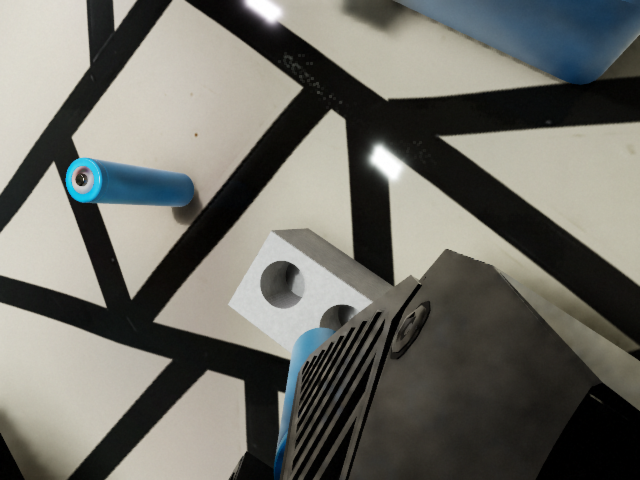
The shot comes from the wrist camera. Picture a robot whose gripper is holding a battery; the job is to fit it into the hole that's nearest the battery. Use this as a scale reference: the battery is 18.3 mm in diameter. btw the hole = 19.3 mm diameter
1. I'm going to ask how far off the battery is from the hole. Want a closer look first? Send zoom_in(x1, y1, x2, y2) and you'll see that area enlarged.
zoom_in(240, 290, 380, 430)
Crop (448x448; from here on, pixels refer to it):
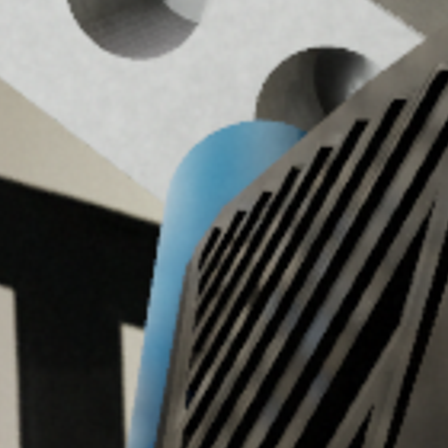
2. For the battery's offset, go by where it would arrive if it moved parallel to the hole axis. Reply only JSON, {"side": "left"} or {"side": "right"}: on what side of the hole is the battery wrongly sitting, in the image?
{"side": "right"}
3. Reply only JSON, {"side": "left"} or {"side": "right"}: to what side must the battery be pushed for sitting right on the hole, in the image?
{"side": "left"}
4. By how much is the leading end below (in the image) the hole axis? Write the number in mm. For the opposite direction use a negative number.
0.1
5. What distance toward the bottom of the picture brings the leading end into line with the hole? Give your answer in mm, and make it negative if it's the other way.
-0.1
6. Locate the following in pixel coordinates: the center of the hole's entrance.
[330, 125]
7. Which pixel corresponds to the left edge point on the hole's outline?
[254, 120]
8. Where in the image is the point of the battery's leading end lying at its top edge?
[259, 118]
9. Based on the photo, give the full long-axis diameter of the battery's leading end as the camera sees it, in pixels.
189 px
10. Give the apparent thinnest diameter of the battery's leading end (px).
185 px
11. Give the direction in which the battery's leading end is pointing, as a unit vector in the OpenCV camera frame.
[-0.02, -0.05, 1.00]
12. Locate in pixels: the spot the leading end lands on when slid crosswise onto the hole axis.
[238, 208]
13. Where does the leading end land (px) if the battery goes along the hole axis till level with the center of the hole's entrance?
[348, 128]
